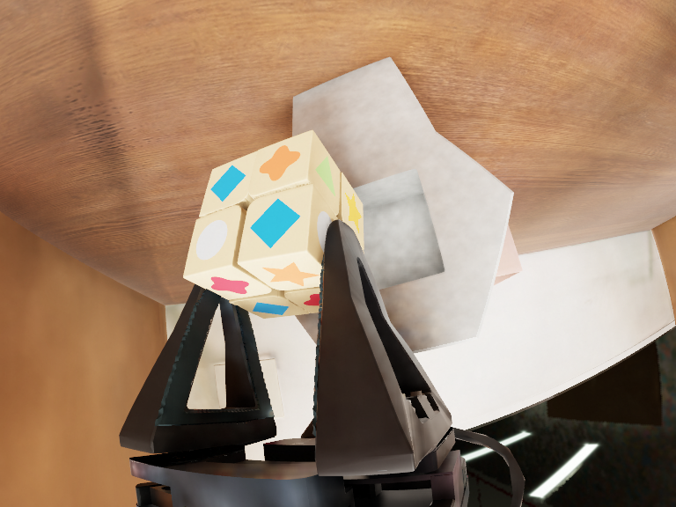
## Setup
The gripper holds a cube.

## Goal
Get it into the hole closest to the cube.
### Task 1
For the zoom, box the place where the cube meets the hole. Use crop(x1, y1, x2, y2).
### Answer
crop(160, 110, 500, 450)
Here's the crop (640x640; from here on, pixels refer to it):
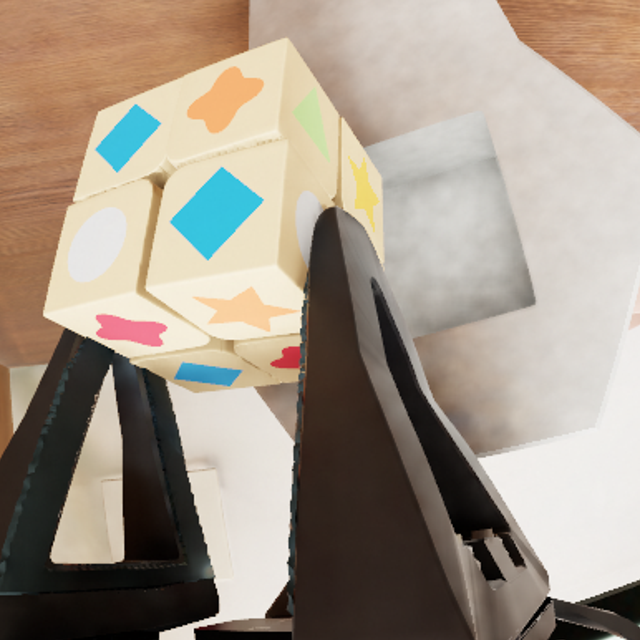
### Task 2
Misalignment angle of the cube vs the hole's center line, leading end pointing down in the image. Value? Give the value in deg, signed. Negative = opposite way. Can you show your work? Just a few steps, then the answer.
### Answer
Leading end at x=288, y=285
50 mm back along its center line: x=160, y=171
If it were straight, that would be at x=156, y=226
The difference has a component of 58.9 px up in the image
At about 5.34 px/mm, that's 58.9 / 5.34 = 11.0 mm
Its back end leans asin(11.0 / 50) = 13° that way, so its leading end points down in the image
=> +13
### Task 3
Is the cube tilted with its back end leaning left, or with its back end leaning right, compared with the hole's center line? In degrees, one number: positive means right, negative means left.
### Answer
-1
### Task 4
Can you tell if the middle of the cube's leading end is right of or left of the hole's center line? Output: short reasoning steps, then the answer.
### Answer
Leading end at x=288, y=285, hole at x=408, y=231
Gap along the axis ≈ 13.3 mm
Pushed straight in, it lands at x=311, y=295
Its miss has a component of 98.5 px left
Scale that way ≈ 3.74 px/mm
Offset = 98.5 / 3.74 = 26.3 mm
=> left
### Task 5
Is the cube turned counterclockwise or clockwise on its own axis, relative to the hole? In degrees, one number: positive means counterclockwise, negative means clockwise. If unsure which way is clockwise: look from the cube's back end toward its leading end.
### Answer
-5
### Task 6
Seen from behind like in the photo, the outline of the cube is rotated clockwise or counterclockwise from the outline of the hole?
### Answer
clockwise
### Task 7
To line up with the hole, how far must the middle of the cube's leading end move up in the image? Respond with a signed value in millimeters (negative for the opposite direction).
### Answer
+14.1
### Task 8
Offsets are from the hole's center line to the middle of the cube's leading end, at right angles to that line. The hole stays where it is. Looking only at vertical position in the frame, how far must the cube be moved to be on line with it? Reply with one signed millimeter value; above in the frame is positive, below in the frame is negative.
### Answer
+14.1 mm
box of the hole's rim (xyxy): [300, 108, 537, 358]
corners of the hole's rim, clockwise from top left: x=300, y=170, x=482, y=108, x=537, y=305, x=331, y=358
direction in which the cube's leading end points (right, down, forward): [0.41, 0.43, 0.81]
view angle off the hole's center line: 24 deg
